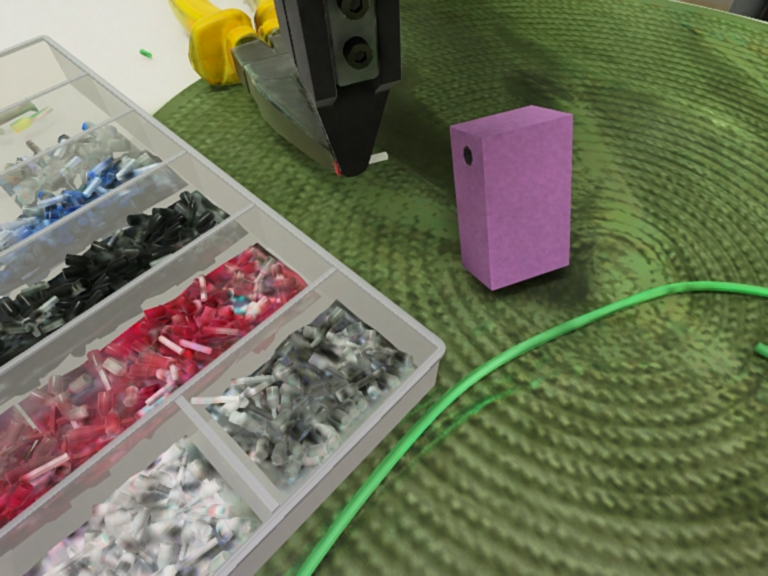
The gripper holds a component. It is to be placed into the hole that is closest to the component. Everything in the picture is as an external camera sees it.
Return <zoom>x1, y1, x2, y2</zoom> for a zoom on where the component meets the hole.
<zoom>320, 30, 530, 240</zoom>
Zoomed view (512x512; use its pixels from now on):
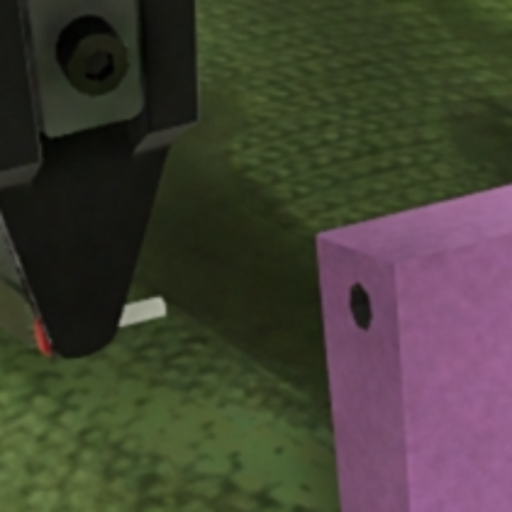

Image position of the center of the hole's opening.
(360, 306)

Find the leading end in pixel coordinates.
(163, 306)

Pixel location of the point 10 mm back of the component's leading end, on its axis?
(83, 326)

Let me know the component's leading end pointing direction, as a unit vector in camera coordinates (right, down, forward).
[0.93, -0.29, 0.22]

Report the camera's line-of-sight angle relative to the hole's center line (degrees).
65

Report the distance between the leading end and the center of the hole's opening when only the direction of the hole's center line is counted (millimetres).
18.9

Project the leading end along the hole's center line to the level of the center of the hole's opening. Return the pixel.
(307, 268)

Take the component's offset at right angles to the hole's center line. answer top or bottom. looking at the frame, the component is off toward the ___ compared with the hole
top

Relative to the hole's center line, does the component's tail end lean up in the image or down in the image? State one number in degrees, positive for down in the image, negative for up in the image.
0

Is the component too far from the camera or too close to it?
Too far from the camera, by 12.3 mm.

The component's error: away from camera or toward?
Away from the camera.
